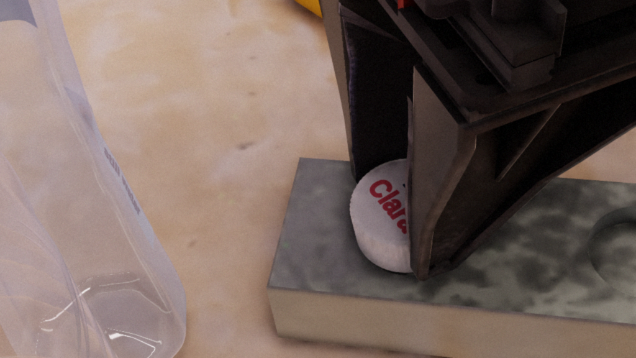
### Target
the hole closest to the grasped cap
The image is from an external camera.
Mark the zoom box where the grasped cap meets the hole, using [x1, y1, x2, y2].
[290, 128, 520, 358]
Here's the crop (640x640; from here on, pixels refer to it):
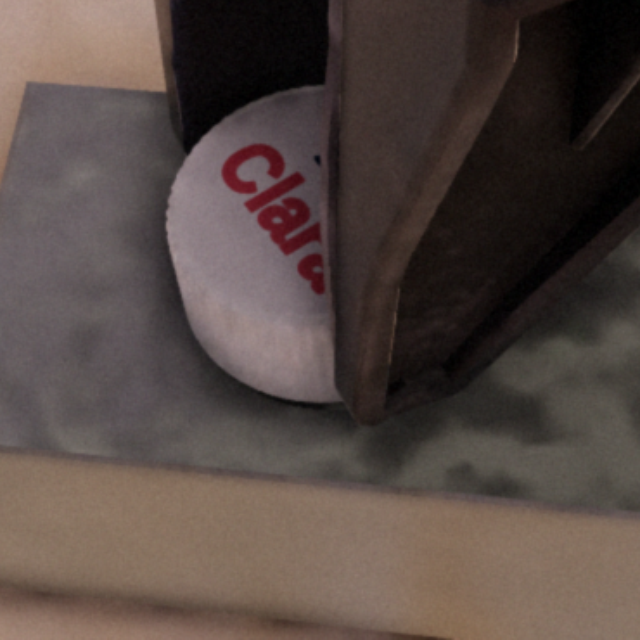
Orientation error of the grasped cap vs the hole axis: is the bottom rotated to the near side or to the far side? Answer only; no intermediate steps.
far side
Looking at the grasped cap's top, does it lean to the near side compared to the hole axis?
yes
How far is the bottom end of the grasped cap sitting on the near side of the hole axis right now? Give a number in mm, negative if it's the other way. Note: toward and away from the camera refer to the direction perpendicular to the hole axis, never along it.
0
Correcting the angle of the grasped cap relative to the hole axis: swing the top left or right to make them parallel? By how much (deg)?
6° right
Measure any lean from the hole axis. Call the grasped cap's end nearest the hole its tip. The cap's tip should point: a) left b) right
a
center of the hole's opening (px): (335, 283)
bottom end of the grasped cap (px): (331, 273)
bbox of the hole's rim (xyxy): [184, 165, 489, 409]
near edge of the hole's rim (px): (339, 410)
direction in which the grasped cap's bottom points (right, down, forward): [0.19, 0.60, 0.77]
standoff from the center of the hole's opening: 2 mm
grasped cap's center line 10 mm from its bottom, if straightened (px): (329, 213)
